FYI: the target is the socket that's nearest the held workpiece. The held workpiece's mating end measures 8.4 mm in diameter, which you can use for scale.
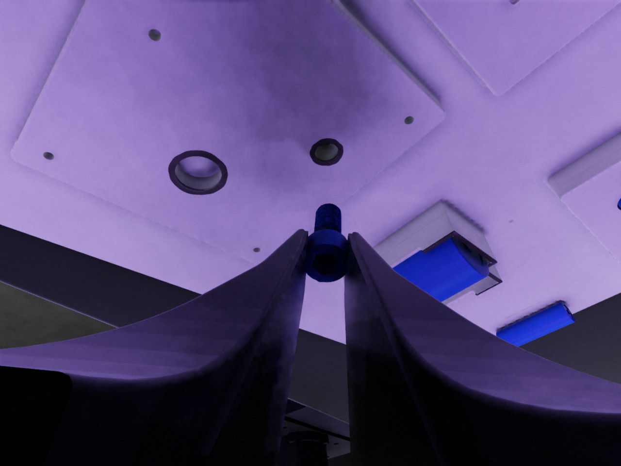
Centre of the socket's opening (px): (326, 152)
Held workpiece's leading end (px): (328, 213)
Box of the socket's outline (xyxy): [315, 143, 338, 161]
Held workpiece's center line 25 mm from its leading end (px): (326, 257)
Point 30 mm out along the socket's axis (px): (338, 209)
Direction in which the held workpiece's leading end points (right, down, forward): [0.06, -0.52, 0.85]
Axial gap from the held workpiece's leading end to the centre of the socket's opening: 32 mm
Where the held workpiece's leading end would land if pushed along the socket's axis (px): (317, 152)
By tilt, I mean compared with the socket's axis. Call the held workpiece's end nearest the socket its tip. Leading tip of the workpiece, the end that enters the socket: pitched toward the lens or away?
Away
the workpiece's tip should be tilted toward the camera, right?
yes
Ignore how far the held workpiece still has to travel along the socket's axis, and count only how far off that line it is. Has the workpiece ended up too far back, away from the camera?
No
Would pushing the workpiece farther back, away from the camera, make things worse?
No
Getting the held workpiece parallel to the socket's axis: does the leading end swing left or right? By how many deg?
Left, 6°
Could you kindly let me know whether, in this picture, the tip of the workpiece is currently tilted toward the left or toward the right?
The tip is tilted toward the right.
